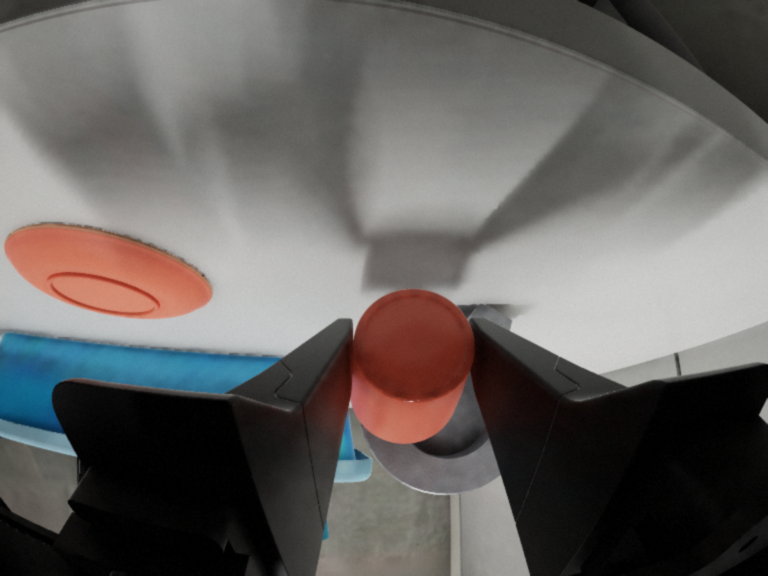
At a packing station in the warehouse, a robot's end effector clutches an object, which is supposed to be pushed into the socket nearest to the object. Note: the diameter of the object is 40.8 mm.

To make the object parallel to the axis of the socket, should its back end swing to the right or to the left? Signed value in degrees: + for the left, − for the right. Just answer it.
-2

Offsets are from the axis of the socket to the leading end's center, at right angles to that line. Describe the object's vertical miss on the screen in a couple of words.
Too far up

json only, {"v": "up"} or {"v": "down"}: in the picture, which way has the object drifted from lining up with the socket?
{"v": "up"}

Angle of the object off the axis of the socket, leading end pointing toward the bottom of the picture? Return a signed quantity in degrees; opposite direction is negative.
8

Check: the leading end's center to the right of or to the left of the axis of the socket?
left

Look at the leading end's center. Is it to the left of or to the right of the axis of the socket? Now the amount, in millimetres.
21.9 mm left

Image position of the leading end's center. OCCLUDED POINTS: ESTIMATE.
(404, 390)

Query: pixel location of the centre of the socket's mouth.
(449, 407)

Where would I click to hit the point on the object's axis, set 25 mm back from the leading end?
(408, 372)

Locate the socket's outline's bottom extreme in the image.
(450, 458)

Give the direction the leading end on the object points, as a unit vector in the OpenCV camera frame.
[0.00, 0.47, 0.88]

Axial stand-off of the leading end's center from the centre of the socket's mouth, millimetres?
Can't tell exactly from nearly end-on: probably 10 to 29 mm. A side view would help.

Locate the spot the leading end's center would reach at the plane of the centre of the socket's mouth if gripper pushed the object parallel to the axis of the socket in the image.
(399, 394)

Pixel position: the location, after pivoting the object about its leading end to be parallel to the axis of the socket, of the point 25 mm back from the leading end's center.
(410, 383)
